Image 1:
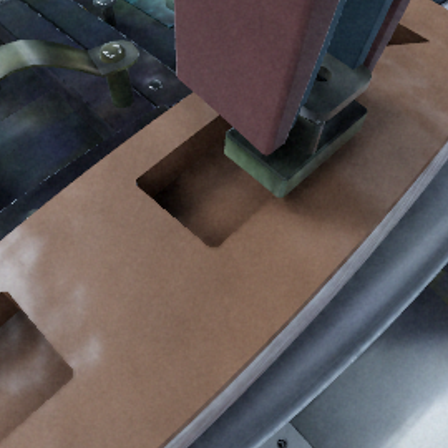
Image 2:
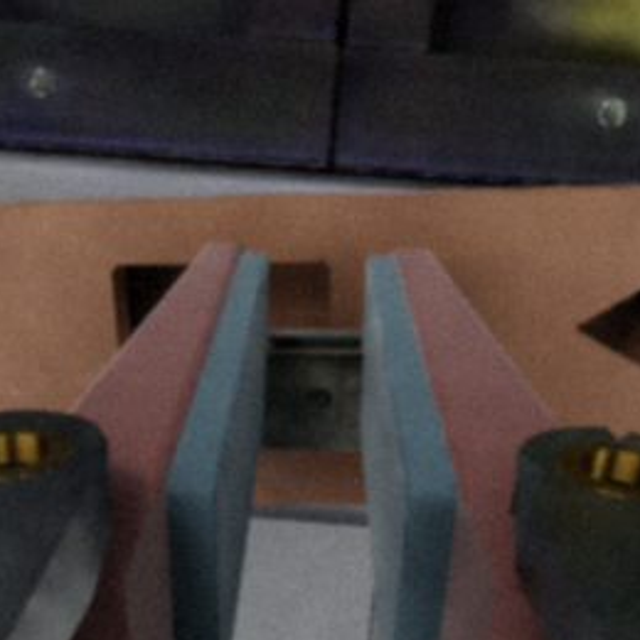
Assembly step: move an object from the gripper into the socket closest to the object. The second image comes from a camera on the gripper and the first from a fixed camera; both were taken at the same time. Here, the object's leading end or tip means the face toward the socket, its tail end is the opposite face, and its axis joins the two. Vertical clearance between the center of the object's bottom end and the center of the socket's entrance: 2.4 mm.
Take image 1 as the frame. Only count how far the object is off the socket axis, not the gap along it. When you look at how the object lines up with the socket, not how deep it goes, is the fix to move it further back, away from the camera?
No

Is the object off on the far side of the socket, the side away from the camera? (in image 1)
Yes

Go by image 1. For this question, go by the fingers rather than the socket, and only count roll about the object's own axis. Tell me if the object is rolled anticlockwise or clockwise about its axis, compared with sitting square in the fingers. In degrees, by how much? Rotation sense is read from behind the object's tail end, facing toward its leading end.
Anticlockwise, 1°

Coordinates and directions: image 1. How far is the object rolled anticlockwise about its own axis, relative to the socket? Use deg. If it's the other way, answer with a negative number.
-2

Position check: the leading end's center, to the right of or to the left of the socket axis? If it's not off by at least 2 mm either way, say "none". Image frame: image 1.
Right

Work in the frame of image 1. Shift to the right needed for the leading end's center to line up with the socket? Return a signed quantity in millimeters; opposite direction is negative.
-10
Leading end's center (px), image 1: (296, 138)
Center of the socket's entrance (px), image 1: (233, 162)
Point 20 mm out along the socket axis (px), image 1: (235, 73)
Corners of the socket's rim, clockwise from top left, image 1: (132, 182), (247, 93), (327, 146), (213, 250)
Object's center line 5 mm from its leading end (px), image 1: (301, 119)
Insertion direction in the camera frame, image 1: [0.08, 0.45, 0.89]
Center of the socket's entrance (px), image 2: (223, 334)
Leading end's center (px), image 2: (297, 375)
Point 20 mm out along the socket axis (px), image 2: (203, 362)
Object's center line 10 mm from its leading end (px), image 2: (295, 396)
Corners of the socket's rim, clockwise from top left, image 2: (110, 265), (329, 260), (331, 400), (123, 402)
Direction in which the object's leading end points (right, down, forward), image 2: [0.02, -0.37, 0.93]
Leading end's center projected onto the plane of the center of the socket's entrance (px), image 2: (298, 372)
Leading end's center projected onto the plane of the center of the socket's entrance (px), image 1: (294, 147)
